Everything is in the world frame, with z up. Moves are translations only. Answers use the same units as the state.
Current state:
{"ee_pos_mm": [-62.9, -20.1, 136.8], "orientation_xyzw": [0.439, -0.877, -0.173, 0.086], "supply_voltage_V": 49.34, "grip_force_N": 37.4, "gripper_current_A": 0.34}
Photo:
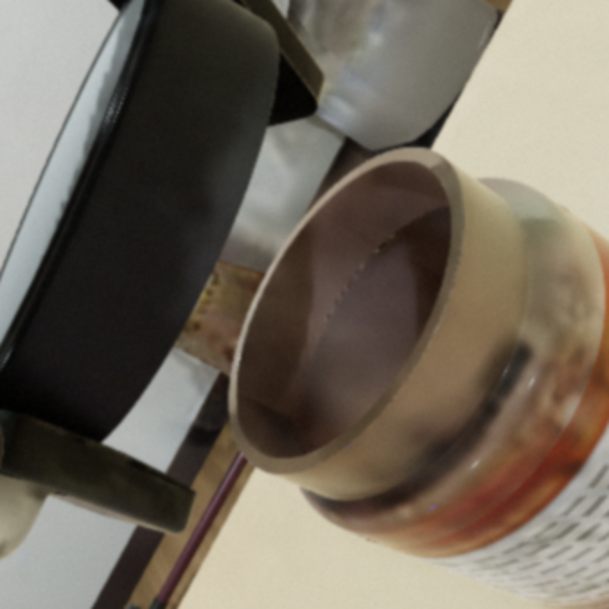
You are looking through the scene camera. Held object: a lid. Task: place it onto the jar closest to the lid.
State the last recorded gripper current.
0.34 A

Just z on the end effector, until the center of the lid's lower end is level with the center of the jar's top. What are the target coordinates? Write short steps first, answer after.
Now at [-62.9, -20.1, 136.8]
Move by [0.0, 0.0, -37.0]
x: -62.9 + 0.0 = -62.9
y: -20.1 + 0.0 = -20.1
z: 136.8 - 37.0 = 99.8
=> [-62.9, -20.1, 99.8]

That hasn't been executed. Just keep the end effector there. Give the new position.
[-62.9, -20.1, 136.8]
